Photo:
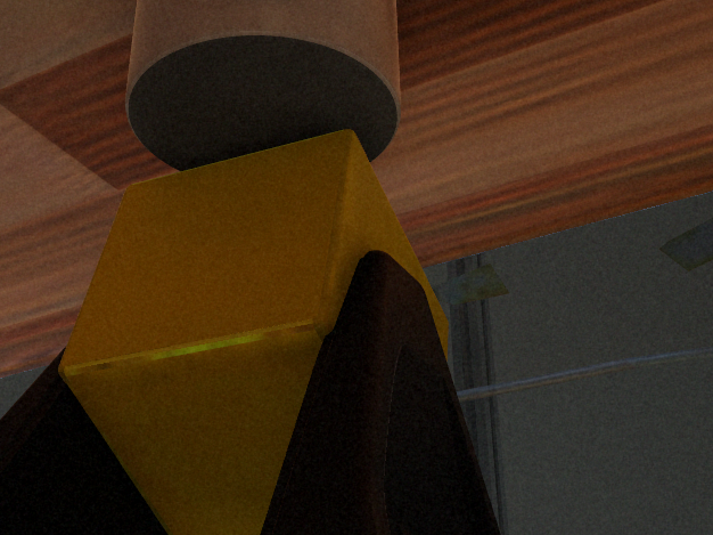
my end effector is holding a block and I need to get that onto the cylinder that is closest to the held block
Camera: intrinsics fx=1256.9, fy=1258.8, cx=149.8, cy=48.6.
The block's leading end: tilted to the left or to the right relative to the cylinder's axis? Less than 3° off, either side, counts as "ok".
Right
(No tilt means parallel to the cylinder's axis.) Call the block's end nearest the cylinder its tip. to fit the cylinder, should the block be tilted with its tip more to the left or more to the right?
left
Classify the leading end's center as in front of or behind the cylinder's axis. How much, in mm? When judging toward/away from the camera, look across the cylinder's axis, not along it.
Behind, 15.1 mm
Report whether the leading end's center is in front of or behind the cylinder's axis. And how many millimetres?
Behind, 15.1 mm
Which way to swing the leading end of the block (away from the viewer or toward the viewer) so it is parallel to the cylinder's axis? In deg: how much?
Toward, 18°
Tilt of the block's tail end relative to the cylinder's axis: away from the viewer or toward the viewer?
Toward
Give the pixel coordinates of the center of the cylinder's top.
(261, 119)
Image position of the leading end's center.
(287, 251)
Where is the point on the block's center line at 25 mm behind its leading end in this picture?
(253, 420)
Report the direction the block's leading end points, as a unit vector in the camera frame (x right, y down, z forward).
[0.22, -0.54, 0.81]
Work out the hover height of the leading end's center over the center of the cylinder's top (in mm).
7.9 mm
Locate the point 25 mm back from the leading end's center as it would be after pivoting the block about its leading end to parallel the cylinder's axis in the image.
(283, 465)
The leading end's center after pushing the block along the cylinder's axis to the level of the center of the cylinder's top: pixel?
(288, 193)
